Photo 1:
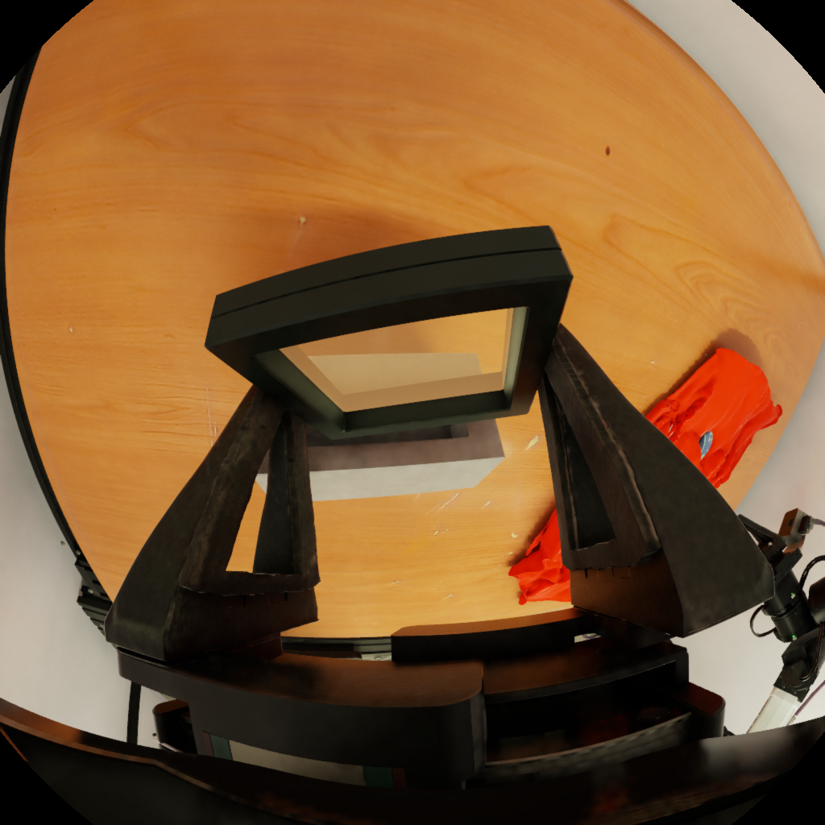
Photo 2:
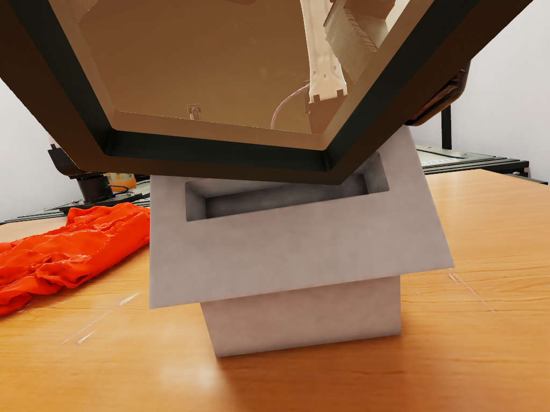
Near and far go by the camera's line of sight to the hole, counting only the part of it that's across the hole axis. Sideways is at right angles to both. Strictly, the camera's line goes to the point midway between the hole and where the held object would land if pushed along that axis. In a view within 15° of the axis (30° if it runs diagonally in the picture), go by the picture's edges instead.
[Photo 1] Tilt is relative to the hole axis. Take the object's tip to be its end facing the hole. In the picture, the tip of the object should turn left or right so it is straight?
left
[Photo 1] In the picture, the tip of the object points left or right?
right
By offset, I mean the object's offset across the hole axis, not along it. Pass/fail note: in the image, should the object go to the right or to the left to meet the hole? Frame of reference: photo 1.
To the left
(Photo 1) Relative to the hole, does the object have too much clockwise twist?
Yes.
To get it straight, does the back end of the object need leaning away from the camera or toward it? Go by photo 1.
Away from the camera
